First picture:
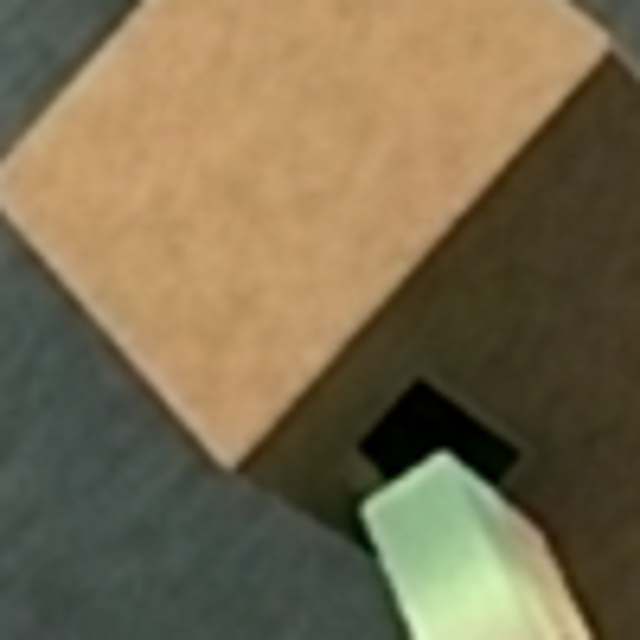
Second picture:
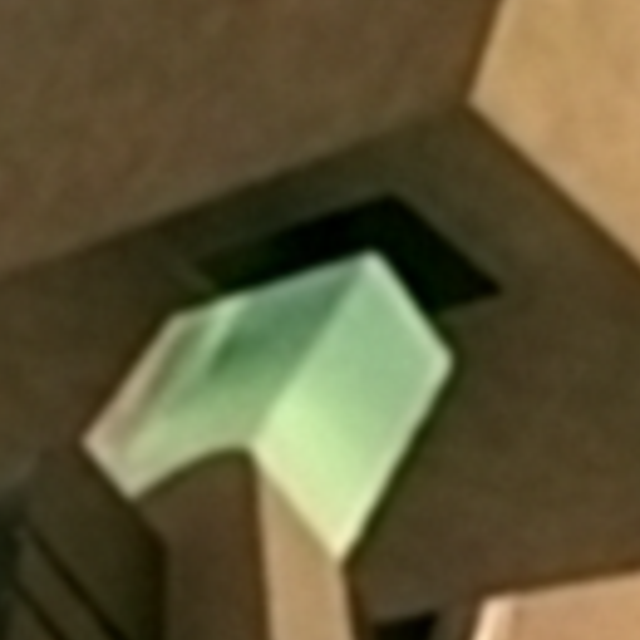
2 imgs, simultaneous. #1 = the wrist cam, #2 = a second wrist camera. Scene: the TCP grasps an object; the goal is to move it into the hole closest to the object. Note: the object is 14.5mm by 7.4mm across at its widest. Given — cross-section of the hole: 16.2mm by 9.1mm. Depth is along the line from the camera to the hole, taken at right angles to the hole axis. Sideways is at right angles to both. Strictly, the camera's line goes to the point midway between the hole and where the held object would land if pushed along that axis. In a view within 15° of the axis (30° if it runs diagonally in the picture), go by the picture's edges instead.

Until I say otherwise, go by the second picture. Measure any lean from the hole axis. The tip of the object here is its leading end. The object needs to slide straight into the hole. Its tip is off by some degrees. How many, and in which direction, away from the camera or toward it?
12.3 degrees, away from the camera.
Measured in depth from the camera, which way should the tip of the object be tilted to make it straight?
Toward the camera
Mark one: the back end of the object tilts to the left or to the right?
left
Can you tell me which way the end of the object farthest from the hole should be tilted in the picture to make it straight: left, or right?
Right
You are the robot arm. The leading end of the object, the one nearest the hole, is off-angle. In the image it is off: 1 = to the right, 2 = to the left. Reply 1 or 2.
1
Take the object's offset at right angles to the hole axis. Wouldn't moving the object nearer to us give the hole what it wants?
No
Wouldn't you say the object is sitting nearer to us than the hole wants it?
Yes
